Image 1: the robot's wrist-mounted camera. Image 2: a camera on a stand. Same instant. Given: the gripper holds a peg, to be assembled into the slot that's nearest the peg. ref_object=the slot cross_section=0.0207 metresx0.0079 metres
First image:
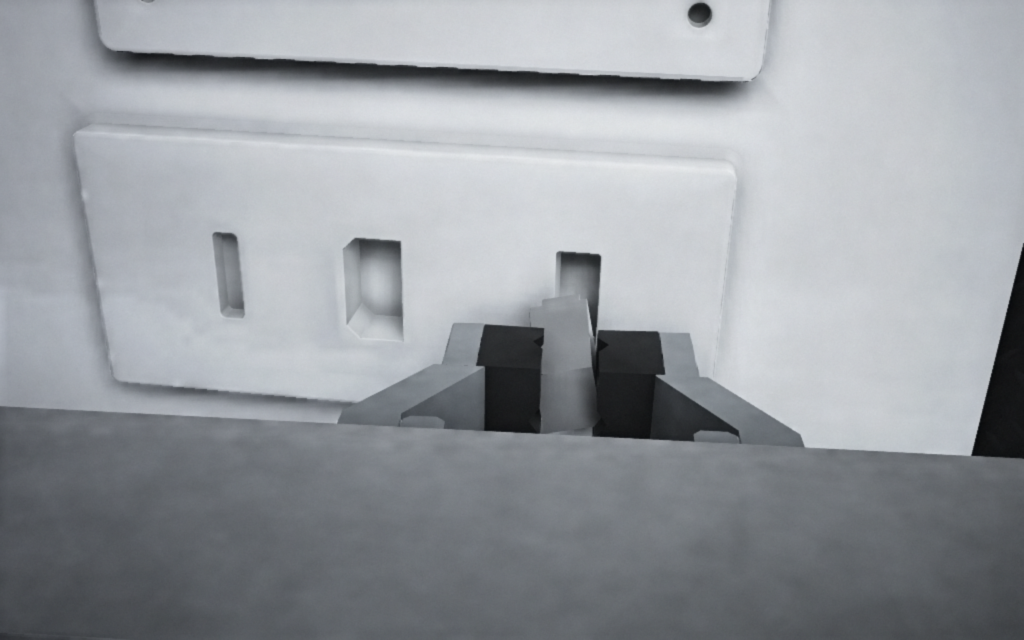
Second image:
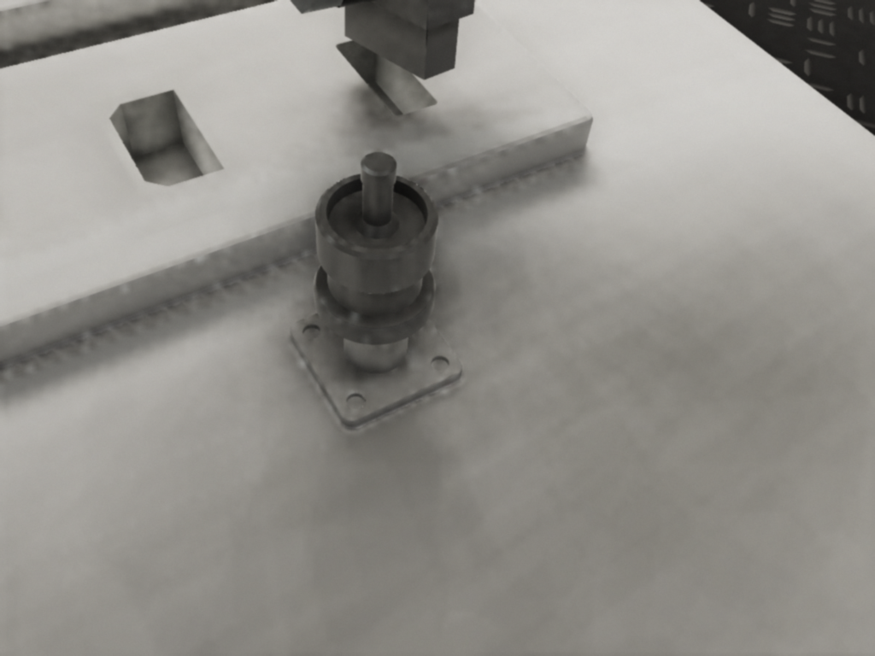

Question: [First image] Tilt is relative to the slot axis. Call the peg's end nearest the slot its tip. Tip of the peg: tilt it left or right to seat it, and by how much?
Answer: Right by 3°

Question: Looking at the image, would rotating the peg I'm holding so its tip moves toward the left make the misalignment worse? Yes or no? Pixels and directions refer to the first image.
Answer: Yes
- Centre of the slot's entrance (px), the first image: [576, 306]
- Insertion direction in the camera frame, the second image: [-0.08, 0.61, 0.79]
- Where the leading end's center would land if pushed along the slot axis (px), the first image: [572, 329]
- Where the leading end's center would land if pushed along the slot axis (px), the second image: [396, 88]
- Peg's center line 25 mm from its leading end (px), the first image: [568, 399]

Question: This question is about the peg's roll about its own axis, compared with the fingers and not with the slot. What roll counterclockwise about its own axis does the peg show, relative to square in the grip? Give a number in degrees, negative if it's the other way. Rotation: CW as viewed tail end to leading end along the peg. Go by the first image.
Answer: 12

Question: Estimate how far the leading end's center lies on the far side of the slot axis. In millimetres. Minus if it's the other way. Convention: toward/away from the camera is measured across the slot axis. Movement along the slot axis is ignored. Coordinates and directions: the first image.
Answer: 4.4

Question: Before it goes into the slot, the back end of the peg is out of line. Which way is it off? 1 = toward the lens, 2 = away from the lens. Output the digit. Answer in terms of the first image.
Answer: 1

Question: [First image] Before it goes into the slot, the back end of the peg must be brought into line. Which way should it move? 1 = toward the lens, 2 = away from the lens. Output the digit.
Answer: 2
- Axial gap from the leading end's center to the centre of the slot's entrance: 6.9 mm
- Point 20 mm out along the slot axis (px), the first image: [565, 357]
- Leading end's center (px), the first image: [569, 346]

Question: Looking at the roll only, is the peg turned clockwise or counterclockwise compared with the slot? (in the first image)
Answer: Counterclockwise

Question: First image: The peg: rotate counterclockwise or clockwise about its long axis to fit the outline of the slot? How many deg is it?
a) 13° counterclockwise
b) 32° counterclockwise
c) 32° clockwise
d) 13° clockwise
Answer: d
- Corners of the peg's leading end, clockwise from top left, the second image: [344, 35], [375, 25], [455, 68], [424, 80]
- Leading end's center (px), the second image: [398, 51]
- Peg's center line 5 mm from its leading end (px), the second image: [400, 19]
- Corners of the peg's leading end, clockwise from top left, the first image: [542, 299], [579, 293], [596, 391], [559, 396]
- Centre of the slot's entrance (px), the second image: [385, 73]
